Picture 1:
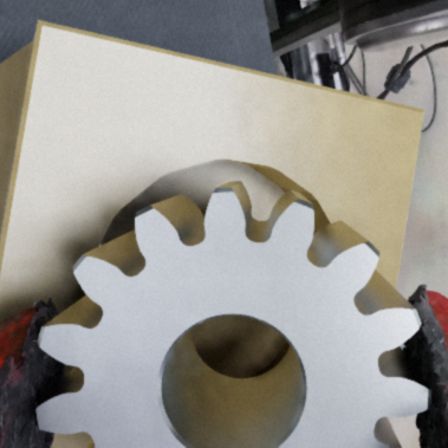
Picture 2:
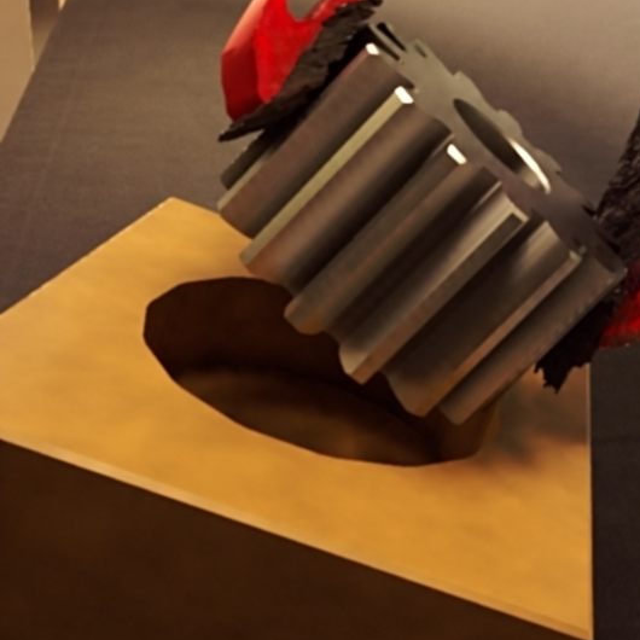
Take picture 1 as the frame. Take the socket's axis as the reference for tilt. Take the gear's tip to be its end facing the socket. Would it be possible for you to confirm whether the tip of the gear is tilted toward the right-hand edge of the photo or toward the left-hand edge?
It is tilted toward the right-hand edge.
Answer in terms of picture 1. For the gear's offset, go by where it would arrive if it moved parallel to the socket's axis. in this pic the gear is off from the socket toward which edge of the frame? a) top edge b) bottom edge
b
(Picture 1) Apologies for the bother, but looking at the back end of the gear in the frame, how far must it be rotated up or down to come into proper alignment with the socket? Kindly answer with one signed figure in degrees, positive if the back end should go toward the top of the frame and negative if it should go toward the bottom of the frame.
-3°
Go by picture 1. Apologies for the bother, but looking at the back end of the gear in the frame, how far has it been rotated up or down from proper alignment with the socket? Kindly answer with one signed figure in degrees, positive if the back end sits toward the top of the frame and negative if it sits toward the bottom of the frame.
+3°
